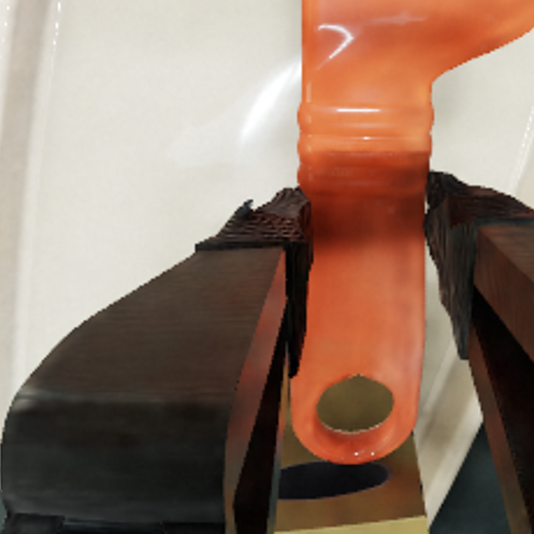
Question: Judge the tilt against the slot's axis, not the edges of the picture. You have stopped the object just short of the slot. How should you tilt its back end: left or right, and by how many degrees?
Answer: Left, 9.6°
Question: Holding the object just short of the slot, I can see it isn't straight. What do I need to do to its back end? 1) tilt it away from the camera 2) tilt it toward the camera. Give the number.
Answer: 1
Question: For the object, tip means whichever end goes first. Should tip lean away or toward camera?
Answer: toward
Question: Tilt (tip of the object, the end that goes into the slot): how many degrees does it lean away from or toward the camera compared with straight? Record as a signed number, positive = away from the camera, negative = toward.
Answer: 3.6°
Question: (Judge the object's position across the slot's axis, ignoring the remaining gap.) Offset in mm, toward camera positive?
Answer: -5 mm
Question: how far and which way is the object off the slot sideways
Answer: 7 mm right
